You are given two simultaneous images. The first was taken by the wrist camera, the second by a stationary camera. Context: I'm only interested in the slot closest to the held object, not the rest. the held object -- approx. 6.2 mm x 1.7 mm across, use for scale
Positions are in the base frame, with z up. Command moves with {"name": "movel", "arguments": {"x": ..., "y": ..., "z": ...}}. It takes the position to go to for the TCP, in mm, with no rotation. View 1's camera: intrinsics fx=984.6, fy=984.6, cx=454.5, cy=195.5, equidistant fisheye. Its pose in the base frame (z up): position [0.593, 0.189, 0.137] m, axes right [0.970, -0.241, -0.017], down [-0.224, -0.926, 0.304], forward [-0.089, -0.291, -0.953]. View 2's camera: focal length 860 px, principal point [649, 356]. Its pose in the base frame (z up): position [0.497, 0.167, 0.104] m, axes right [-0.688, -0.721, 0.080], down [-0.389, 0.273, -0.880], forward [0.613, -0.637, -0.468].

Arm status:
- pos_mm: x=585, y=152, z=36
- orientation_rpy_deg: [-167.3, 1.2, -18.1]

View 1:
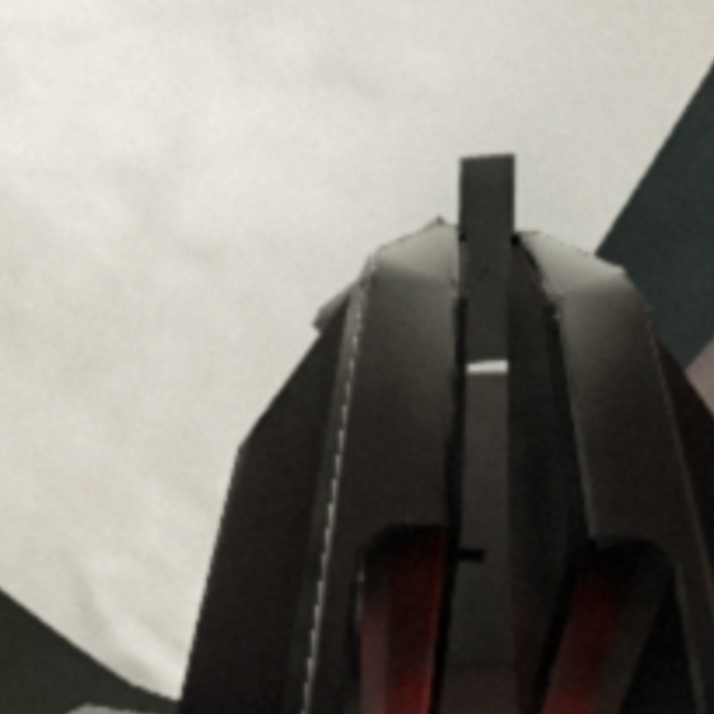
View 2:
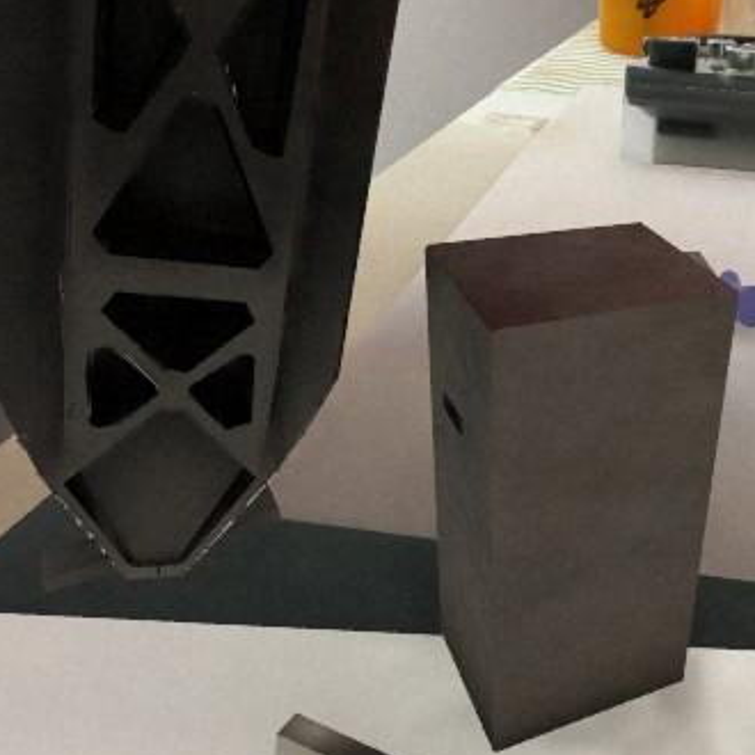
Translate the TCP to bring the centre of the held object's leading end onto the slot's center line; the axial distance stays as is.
{"name": "movel", "arguments": {"x": 582, "y": 153, "z": 45}}
